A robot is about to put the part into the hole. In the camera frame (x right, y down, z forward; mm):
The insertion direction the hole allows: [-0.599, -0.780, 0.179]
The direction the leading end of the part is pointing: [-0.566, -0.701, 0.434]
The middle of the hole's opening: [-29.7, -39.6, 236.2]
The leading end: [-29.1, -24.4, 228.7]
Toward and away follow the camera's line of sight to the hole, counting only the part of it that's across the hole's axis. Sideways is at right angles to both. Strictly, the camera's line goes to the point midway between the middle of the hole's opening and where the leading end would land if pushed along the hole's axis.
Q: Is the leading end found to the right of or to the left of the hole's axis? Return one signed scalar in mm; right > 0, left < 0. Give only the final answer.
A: -9
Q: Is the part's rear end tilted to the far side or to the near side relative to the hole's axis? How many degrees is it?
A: Near side, 15.5°
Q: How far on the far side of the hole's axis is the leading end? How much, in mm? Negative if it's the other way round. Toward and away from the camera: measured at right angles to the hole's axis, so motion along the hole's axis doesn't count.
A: -5
